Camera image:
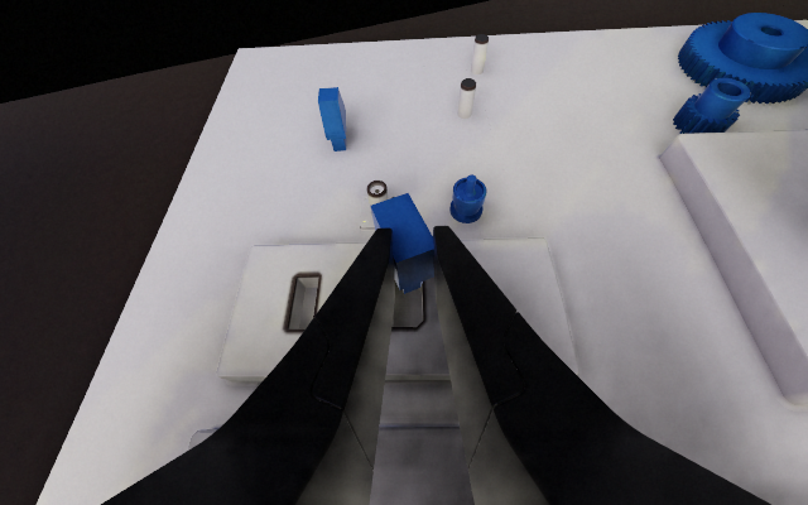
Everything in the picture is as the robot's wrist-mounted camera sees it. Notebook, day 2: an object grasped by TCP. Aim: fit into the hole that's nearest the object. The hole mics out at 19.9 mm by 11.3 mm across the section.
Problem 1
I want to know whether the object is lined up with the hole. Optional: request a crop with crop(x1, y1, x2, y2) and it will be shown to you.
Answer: crop(340, 190, 500, 350)
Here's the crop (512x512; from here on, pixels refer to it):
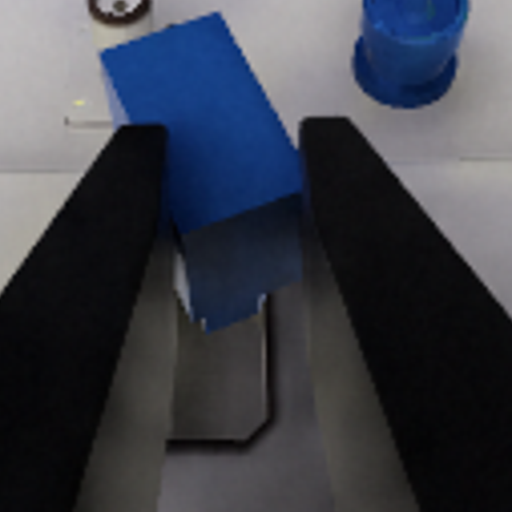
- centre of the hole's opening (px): (214,351)
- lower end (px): (211,255)
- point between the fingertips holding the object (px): (220,165)
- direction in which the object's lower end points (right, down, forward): [0.04, 0.51, 0.86]
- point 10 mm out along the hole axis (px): (210,316)
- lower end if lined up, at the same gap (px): (211,326)
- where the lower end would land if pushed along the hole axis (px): (214,283)
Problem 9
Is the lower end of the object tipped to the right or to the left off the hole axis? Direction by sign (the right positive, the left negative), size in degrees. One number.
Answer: -1
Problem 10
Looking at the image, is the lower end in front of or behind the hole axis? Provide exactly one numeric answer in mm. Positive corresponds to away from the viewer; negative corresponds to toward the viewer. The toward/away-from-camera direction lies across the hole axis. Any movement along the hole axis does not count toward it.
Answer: +8.2
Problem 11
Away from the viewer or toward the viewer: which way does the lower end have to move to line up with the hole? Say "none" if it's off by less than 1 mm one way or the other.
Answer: toward
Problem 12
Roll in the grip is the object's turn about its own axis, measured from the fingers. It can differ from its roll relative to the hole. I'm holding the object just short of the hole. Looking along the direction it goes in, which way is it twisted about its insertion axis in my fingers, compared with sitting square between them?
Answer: Counterclockwise
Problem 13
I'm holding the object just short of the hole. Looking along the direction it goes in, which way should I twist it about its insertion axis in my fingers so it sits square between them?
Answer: Clockwise
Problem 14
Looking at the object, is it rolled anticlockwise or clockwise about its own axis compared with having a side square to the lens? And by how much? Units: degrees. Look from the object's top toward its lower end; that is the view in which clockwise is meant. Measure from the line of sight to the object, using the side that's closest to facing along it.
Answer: anticlockwise, 18°
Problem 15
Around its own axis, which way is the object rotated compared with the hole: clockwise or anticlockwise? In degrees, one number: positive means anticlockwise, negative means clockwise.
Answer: +22
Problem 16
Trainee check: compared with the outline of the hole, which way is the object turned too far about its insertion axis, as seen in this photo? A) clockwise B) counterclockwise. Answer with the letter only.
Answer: B
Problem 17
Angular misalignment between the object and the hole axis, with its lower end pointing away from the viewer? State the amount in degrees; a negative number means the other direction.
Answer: -2
